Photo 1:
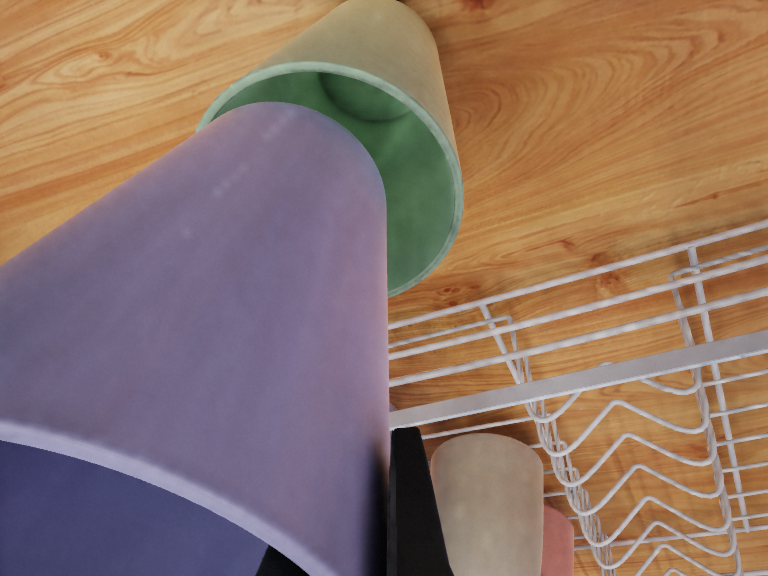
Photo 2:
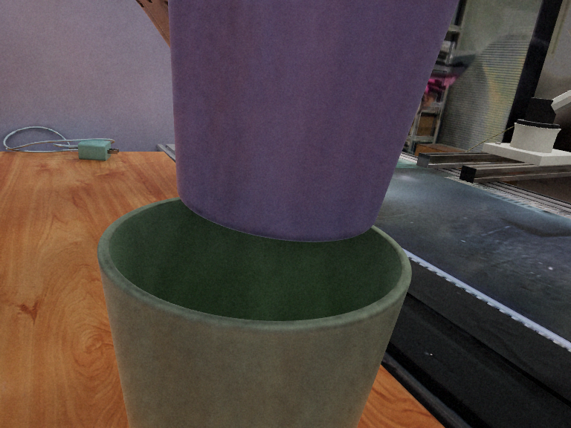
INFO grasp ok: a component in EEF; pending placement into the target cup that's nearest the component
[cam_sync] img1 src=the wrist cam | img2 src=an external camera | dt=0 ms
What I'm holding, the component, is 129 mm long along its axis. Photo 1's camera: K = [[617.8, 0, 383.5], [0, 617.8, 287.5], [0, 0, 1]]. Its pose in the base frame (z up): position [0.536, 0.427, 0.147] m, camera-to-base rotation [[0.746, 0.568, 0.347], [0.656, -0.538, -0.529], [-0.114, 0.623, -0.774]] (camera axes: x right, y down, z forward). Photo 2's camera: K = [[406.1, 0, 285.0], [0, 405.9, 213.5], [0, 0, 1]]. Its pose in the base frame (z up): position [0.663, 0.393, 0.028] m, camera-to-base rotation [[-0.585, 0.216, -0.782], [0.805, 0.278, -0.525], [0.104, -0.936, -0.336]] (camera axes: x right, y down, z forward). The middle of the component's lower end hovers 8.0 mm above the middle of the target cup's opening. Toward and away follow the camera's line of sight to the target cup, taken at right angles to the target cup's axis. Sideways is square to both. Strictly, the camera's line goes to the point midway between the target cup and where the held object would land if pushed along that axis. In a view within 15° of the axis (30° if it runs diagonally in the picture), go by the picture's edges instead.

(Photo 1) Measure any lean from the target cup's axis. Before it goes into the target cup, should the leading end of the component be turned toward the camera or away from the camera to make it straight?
toward
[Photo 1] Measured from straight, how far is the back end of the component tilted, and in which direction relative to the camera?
3°, toward the camera
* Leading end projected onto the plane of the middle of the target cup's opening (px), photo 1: (293, 185)
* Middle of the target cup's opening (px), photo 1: (324, 200)
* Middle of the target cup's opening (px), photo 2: (260, 237)
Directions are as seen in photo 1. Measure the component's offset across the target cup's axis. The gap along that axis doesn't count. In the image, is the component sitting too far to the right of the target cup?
No
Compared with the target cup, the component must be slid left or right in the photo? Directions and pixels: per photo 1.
Right
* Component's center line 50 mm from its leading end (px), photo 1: (239, 295)
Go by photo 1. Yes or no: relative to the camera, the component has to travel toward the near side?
No
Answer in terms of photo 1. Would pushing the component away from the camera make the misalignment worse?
No
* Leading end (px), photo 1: (287, 198)
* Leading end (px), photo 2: (277, 203)
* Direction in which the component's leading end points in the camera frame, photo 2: [-0.16, 0.93, 0.34]
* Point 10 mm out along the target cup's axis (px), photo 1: (317, 217)
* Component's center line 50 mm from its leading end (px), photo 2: (304, 30)
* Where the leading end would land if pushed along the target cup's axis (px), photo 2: (274, 226)
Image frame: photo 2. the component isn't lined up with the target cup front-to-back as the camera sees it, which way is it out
back, away from the camera
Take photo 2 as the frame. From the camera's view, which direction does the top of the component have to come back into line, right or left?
Left
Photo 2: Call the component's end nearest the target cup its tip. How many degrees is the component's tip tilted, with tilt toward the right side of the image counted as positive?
-3°
